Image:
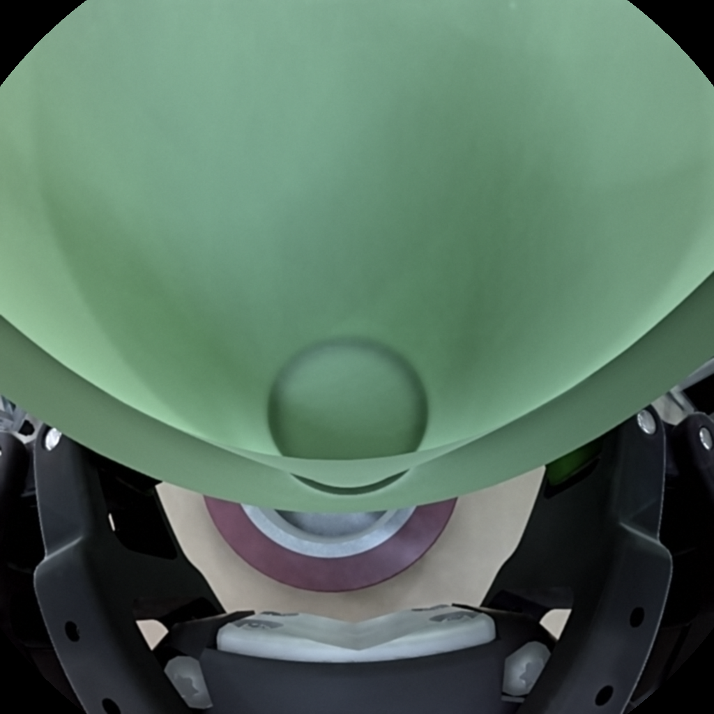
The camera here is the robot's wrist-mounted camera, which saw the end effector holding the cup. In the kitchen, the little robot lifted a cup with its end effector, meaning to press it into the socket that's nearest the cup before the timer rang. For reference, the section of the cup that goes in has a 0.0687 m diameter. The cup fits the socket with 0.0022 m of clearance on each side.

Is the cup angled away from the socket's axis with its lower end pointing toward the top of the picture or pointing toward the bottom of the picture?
Down

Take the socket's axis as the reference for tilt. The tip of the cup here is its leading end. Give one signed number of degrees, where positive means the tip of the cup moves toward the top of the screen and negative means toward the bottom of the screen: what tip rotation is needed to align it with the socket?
4

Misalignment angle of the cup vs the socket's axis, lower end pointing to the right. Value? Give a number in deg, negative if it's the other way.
1

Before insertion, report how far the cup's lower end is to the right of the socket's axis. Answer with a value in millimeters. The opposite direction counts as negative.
9

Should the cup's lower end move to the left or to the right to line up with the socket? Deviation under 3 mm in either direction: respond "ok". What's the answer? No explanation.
Left

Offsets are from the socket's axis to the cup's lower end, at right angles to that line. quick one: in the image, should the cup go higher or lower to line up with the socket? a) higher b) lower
b

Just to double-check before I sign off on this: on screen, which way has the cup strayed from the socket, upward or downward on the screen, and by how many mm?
Upward, 17 mm
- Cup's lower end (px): (347, 411)
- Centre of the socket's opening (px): (326, 457)
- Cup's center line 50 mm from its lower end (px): (345, 346)
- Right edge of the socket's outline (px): (413, 457)
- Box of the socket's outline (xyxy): [243, 376, 413, 543]
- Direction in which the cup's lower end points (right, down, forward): [-0.02, 0.49, 0.87]
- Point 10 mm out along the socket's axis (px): (325, 454)

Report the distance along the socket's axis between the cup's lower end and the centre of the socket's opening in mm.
Hard to tell from nearly end-on: about 8 to 22 mm. A side view would settle it.
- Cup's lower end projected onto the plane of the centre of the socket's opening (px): (347, 418)
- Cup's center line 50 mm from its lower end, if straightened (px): (347, 359)
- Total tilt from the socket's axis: 4°
